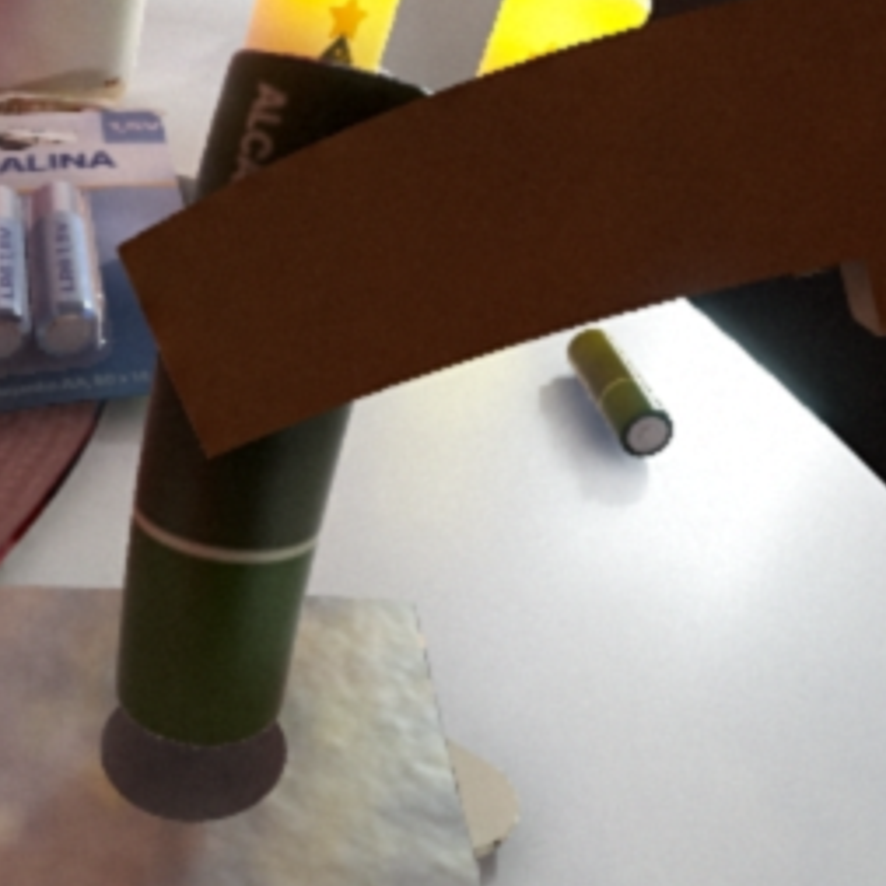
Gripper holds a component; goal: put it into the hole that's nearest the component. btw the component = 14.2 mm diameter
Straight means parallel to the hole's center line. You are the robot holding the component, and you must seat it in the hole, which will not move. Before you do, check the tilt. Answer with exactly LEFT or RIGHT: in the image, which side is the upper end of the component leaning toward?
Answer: RIGHT

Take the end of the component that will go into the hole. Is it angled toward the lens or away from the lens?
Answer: Toward the lens

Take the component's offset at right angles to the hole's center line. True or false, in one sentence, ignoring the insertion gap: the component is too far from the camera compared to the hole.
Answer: True, it is too far from the camera.
